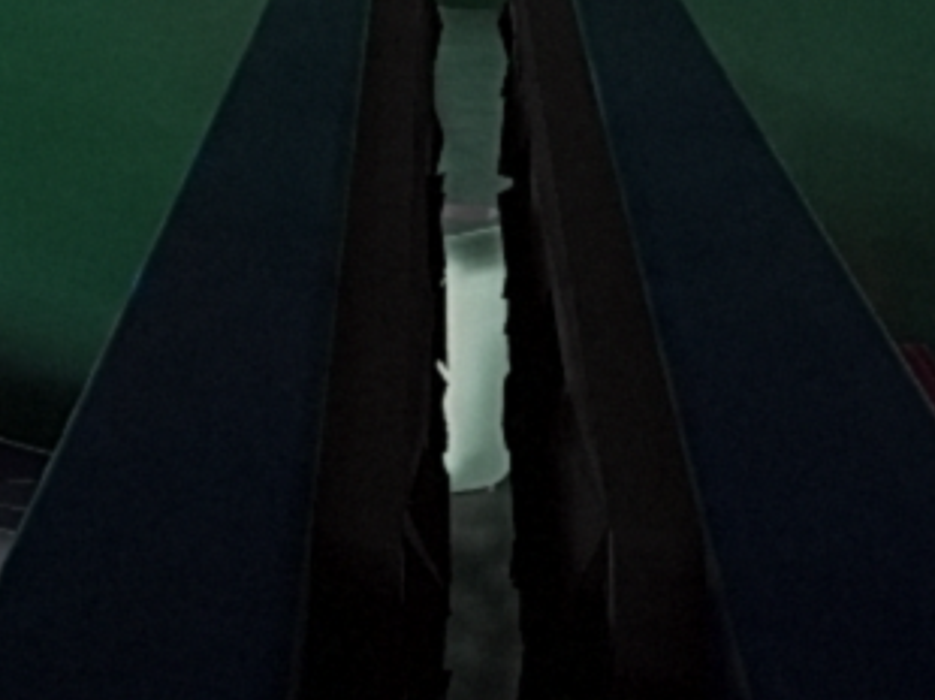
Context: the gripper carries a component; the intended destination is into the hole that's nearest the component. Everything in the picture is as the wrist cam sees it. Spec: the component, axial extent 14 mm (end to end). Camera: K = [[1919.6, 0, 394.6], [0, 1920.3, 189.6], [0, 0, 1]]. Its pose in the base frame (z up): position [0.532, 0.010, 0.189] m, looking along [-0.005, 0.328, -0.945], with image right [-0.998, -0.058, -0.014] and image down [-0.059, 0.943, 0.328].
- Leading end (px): (469, 497)
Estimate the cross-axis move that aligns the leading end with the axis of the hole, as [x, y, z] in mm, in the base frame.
[0.6, 0.0, -2.0]
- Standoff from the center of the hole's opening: 0 mm
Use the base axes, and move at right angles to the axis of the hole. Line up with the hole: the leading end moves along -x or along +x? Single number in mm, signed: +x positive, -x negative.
1
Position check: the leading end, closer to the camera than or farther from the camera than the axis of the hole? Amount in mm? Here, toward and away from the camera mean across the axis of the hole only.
2 mm closer
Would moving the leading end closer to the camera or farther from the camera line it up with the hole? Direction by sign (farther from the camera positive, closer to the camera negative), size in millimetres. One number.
2
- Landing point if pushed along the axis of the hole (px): (469, 499)
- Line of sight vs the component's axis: 62°
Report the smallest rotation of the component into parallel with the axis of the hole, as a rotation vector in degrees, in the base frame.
[0, 0, -3]
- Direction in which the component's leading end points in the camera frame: [0.00, 0.95, 0.32]
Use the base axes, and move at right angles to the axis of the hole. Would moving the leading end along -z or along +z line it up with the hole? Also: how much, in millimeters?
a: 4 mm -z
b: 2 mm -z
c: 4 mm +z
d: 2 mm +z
b
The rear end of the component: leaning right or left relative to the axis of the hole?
Left
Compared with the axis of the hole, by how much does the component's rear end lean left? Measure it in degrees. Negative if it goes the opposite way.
3
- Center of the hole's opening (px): (455, 479)
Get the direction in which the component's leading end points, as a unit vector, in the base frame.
[-0.06, 1.00, 0.00]
